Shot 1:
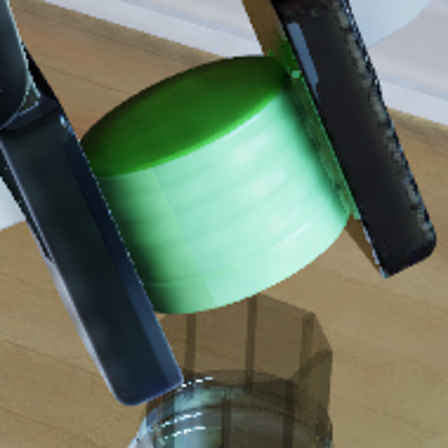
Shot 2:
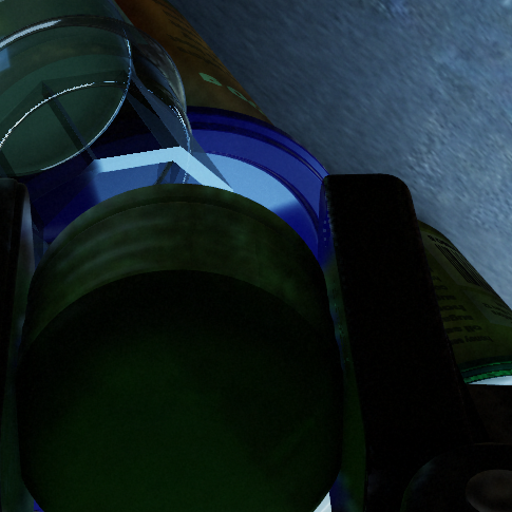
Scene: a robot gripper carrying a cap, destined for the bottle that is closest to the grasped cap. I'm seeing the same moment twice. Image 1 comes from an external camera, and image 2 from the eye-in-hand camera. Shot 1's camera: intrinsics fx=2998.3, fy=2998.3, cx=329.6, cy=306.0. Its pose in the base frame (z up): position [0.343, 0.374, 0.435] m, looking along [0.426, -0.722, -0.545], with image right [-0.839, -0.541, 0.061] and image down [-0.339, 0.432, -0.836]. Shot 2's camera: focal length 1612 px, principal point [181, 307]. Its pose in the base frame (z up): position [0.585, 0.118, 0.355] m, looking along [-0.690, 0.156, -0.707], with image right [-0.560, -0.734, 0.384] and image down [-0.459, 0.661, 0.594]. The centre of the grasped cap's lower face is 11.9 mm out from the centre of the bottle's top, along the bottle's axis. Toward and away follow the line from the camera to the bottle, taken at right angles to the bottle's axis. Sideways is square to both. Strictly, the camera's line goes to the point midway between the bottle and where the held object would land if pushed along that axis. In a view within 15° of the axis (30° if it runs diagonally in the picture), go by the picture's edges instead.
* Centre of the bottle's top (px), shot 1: [240, 340]
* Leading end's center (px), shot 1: [243, 250]
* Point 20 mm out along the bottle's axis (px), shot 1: [249, 186]
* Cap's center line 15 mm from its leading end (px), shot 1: [188, 133]
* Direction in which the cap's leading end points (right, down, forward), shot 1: [0.38, 0.84, 0.40]
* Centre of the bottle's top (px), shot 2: [130, 244]
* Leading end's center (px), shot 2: [178, 326]
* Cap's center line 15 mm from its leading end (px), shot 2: [178, 411]
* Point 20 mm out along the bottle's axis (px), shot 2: [221, 386]
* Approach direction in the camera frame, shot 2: [-0.38, -0.59, 0.71]
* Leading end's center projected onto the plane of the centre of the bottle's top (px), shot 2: [127, 245]
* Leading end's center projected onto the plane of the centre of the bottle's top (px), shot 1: [238, 341]

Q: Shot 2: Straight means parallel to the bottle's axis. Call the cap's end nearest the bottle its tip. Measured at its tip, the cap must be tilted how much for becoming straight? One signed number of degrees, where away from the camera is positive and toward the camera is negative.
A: -24°

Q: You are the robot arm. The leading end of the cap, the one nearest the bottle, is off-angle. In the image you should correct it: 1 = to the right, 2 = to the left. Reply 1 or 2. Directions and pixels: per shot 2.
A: 2

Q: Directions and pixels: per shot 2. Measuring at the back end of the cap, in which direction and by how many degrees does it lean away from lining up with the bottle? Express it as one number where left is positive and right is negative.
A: +13°
